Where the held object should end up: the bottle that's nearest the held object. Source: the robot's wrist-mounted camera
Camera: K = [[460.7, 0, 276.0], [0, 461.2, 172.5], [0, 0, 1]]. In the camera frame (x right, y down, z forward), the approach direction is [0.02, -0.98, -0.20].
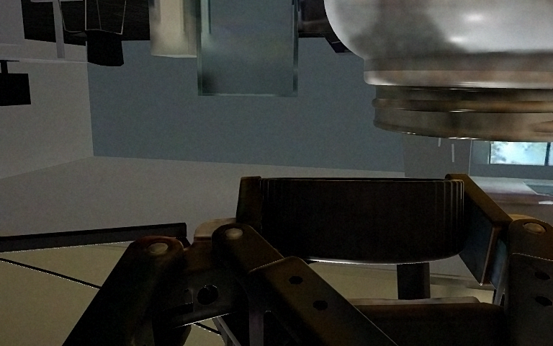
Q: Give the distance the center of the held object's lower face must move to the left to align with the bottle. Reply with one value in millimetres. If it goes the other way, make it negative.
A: -33.7
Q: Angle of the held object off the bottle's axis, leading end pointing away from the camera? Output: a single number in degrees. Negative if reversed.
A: 10
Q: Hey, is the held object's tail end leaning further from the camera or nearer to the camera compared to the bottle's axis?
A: Nearer
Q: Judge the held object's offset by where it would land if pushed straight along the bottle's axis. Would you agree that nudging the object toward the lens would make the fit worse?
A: No
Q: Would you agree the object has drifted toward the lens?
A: No
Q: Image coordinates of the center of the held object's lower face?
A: [357, 178]
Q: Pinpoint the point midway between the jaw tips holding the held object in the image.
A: [348, 191]
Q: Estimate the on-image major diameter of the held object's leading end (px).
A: 206
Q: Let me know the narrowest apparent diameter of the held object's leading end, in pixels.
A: 4
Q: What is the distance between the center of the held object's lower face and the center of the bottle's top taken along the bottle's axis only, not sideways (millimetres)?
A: 19.2
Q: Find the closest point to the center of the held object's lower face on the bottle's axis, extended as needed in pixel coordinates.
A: [465, 192]
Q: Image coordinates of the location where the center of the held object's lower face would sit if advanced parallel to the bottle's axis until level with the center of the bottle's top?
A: [360, 122]
